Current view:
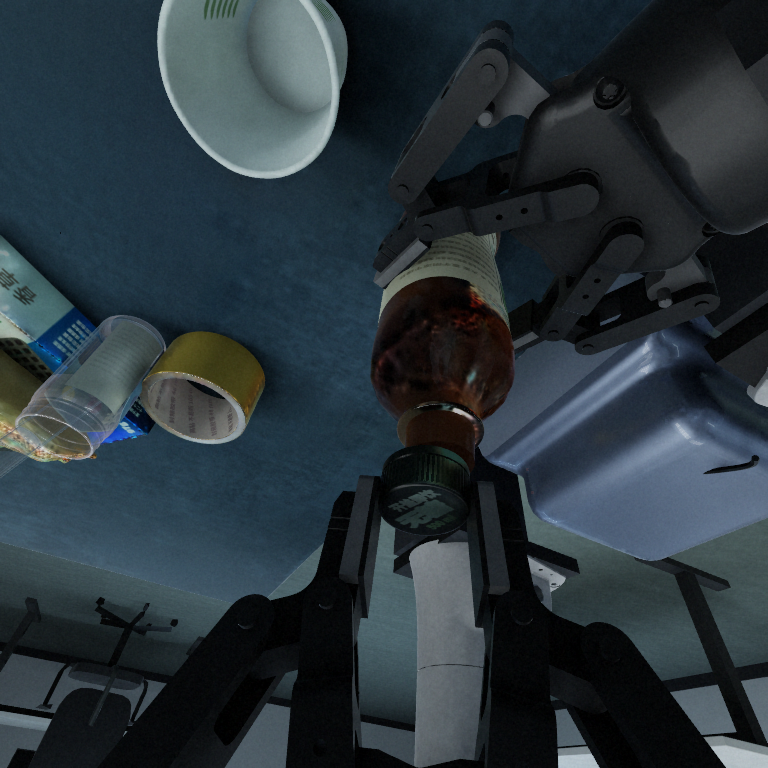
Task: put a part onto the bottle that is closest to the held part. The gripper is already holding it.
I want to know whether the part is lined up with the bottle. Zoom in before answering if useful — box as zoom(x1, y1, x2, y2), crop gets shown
zoom(320, 400, 520, 600)
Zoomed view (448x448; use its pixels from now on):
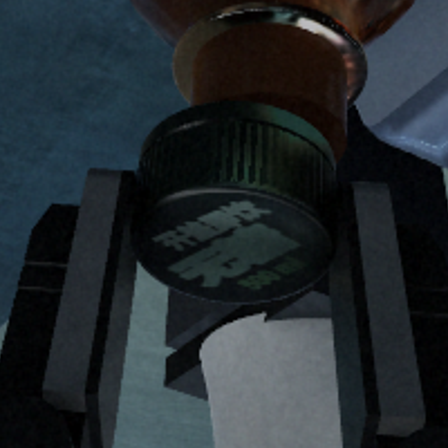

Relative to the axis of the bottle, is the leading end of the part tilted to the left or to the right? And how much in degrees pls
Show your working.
Leading end at (236, 165)
10 mm back along its center line: (235, 218)
If it were straight, that would be at (235, 221)
The difference has a component of 0.0 px to the right
At about 6.68 px/mm, that's 0.0 / 6.68 = 0.0 mm
Its rear end leans asin(0.0 / 10) = 0° that way
So: 0 degrees

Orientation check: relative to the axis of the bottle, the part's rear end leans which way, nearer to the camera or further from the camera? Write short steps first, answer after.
Leading end at (236, 165)
10 mm back along its center line: (235, 218)
If it were straight, that would be at (235, 221)
The difference has a component of 2.5 px nearer to the camera
At about 3.57 px/mm, that's 2.5 / 3.57 = 0.7 mm
Its rear end leans asin(0.7 / 10) = 4° that way, so its leading end points further from the camera
So: Nearer

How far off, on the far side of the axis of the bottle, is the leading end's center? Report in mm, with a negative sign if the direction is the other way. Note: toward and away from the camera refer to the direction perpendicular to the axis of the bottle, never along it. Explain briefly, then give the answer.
Leading end at (236, 165), bottle at (266, 142)
Gap along the axis ≈ 3.2 mm
Pushed straight on, it lands at (236, 148)
Its miss has a component of 7.0 px further from the camera
Scale that way ≈ 3.7 px/mm
Offset = 7.0 / 3.7 = 1.9 mm
So: +1.9

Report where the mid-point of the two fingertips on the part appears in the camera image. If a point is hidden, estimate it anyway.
(233, 248)

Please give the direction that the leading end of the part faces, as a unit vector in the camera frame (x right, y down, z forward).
[0.09, -0.64, 0.76]

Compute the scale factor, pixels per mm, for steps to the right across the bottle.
6.4
